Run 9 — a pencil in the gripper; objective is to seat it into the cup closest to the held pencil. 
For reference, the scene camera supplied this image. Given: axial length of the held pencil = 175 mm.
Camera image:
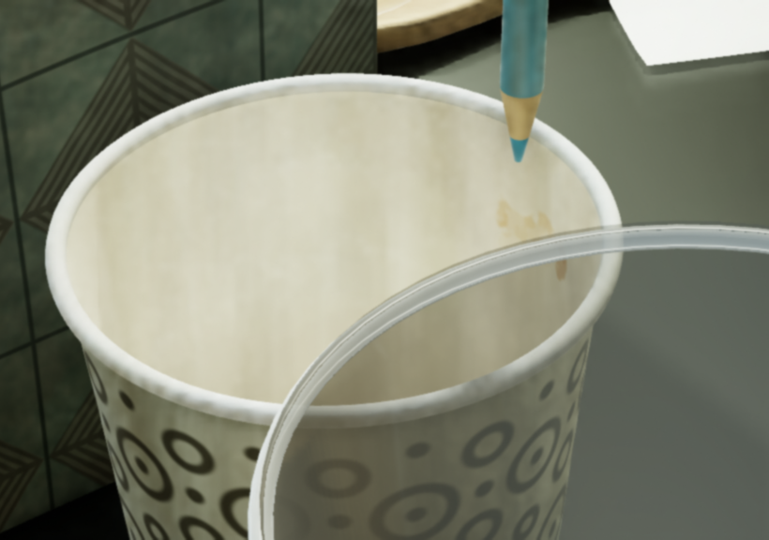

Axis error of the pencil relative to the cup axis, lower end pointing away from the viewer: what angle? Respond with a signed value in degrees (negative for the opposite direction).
0
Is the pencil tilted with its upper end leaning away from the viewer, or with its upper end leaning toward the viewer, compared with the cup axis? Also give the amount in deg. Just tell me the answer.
0 degrees
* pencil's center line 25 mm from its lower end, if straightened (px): (520, 28)
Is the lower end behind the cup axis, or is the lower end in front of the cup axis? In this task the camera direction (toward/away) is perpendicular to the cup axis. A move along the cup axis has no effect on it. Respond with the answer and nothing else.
behind
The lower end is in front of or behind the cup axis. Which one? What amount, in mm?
behind, 17 mm
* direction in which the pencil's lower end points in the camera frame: [0.01, 0.80, 0.60]
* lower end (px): (518, 161)
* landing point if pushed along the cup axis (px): (518, 165)
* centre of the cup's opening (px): (333, 229)
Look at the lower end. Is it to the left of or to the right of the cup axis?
right
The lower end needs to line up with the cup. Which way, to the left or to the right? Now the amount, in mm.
left, 29 mm
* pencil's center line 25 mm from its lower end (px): (524, 27)
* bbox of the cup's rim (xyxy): [65, 81, 604, 403]
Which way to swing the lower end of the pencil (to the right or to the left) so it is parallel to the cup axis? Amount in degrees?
right, 1 degree
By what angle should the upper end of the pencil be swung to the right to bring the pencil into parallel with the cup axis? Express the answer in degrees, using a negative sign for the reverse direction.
-1
